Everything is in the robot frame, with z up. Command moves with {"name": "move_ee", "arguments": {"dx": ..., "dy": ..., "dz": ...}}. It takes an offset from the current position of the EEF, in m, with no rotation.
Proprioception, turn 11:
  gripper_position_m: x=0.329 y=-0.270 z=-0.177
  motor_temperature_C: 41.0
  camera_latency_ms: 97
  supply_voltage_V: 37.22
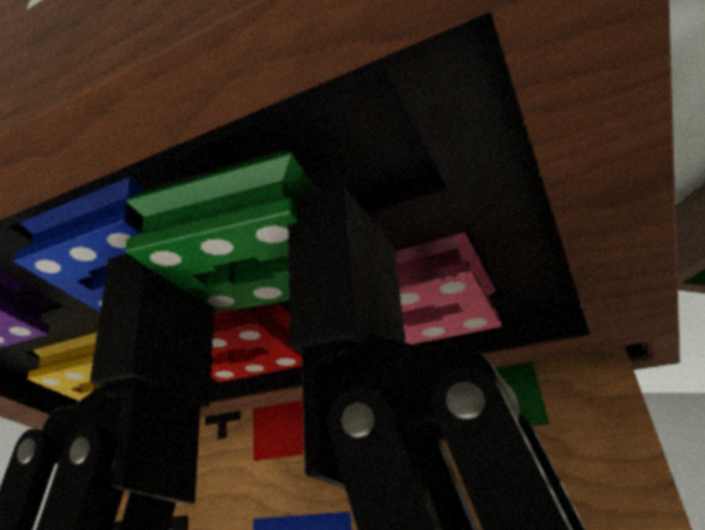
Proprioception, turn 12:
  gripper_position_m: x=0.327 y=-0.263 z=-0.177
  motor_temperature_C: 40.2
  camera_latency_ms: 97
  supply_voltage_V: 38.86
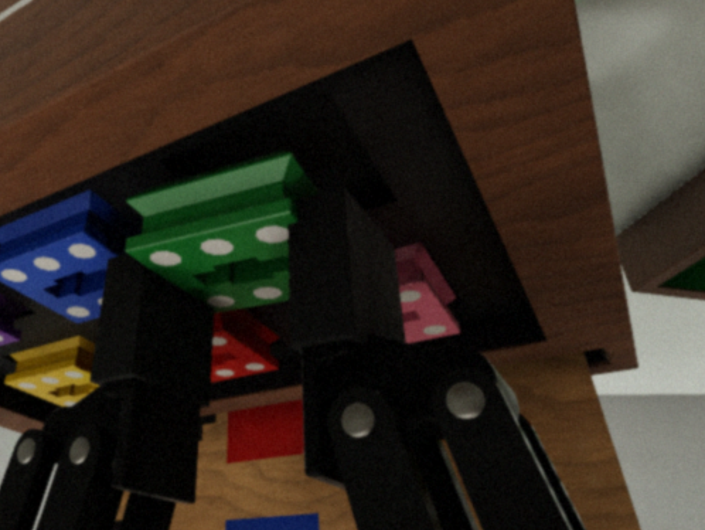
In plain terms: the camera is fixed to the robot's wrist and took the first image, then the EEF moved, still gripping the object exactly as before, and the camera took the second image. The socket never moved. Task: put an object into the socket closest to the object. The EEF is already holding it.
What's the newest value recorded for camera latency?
97 ms
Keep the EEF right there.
{"name": "move_ee", "arguments": {"dx": 0.000, "dy": 0.000, "dz": 0.000}}
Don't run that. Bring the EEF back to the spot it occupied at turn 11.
{"name": "move_ee", "arguments": {"dx": 0.002, "dy": -0.007, "dz": 0.000}}
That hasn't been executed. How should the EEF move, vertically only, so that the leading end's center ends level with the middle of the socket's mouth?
{"name": "move_ee", "arguments": {"dx": 0.000, "dy": 0.000, "dz": -0.005}}
